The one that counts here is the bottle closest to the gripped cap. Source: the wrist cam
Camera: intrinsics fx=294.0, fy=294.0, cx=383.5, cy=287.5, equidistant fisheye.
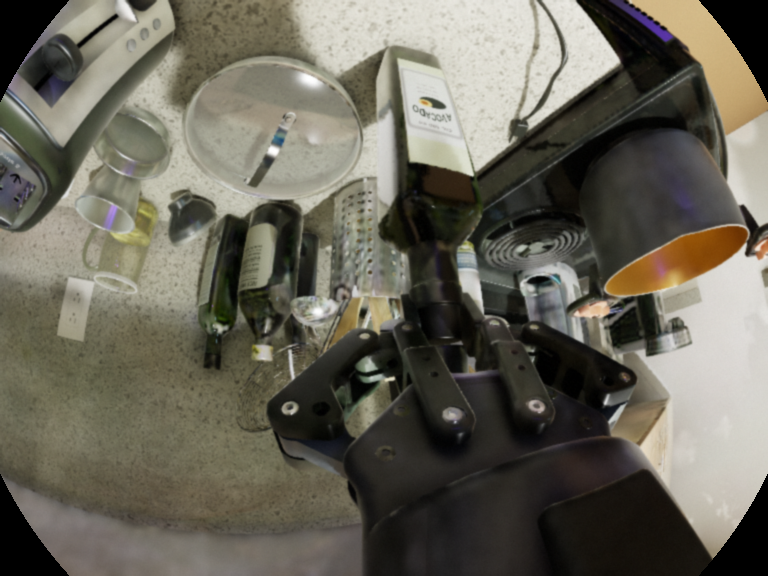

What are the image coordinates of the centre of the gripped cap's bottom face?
(439, 348)
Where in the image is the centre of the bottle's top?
(439, 342)
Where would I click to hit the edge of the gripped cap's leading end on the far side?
(439, 351)
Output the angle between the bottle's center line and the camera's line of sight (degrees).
81
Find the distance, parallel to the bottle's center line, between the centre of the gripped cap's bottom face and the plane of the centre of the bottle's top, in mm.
3 mm
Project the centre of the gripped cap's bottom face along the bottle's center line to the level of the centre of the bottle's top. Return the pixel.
(439, 342)
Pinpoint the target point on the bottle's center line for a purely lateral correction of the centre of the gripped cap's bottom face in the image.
(439, 348)
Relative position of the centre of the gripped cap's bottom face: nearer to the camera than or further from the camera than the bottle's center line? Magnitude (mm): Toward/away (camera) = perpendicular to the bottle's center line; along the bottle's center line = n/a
Unclear from this view: probably between 8 mm nearer and 8 mm further. I'd look again from closer, or from another side.
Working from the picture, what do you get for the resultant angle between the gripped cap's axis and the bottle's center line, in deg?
0
